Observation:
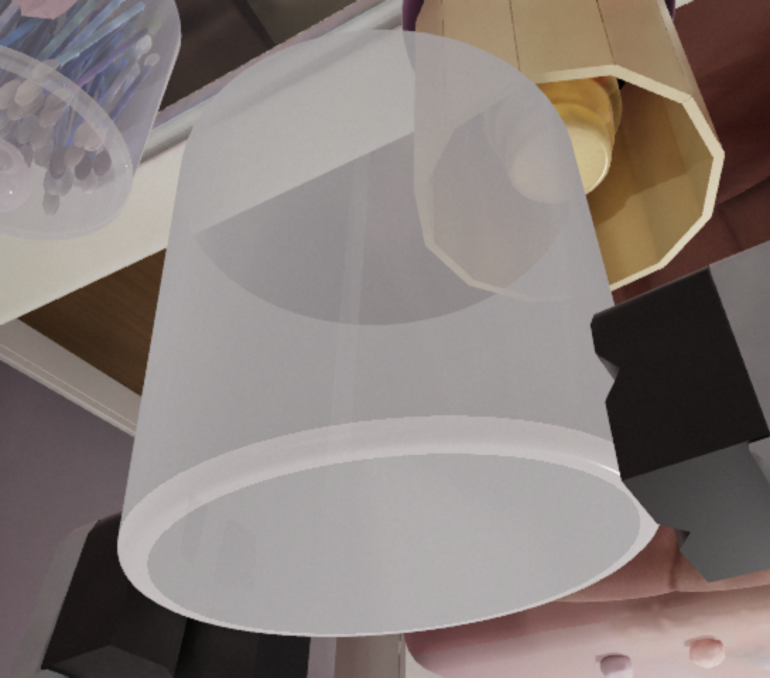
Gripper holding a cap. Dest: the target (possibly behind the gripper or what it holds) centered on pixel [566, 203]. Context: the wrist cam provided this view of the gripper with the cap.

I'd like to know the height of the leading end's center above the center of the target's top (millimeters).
8.2 mm
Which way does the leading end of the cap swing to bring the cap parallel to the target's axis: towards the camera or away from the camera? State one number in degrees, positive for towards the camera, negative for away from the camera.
-3
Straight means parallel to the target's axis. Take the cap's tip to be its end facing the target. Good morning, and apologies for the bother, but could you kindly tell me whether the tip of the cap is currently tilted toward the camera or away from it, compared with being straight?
Toward
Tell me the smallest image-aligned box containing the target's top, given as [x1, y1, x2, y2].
[414, 64, 721, 302]
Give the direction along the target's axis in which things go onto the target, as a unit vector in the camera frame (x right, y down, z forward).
[-0.02, -0.79, 0.62]
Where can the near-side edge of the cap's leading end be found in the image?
[347, 30]
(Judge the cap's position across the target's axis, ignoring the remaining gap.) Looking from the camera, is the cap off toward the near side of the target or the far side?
Near side
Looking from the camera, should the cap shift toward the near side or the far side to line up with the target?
Far side
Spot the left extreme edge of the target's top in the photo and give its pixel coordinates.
[413, 215]
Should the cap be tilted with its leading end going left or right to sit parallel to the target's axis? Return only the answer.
right
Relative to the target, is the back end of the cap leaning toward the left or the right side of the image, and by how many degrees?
Toward the right side, 4 degrees
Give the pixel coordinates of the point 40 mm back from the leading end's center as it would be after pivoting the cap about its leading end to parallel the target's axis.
[370, 497]
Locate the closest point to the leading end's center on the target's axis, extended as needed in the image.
[573, 244]
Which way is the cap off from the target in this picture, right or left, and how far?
Left, 24.2 mm
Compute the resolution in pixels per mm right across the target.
7.1
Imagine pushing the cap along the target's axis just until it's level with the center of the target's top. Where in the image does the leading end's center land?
[386, 165]
